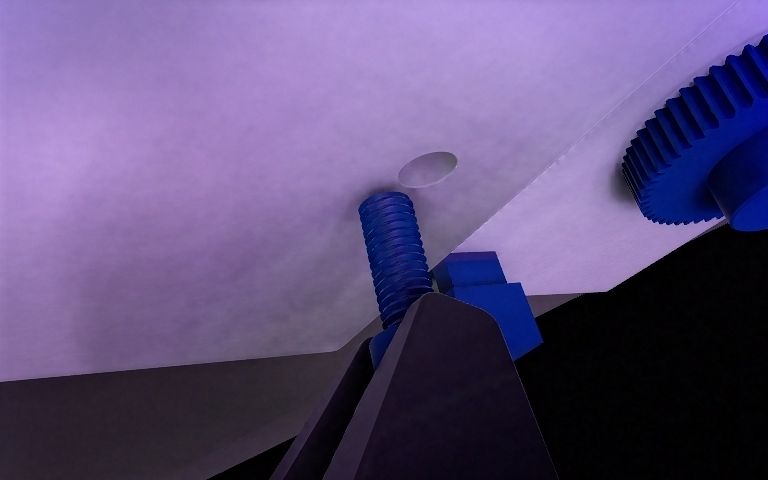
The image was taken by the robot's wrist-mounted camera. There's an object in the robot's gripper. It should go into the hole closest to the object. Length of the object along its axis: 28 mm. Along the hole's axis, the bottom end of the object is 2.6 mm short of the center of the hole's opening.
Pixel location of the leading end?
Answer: (385, 205)

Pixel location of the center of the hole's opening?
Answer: (427, 170)

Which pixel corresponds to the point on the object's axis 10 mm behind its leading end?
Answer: (400, 265)

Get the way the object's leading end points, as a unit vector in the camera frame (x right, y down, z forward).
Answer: [-0.21, -0.88, 0.43]

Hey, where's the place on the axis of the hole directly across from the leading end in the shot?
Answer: (433, 185)

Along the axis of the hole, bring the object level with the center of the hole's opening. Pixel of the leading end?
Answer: (380, 190)

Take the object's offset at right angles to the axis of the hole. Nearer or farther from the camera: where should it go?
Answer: nearer

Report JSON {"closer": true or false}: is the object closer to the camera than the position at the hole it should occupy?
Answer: {"closer": false}
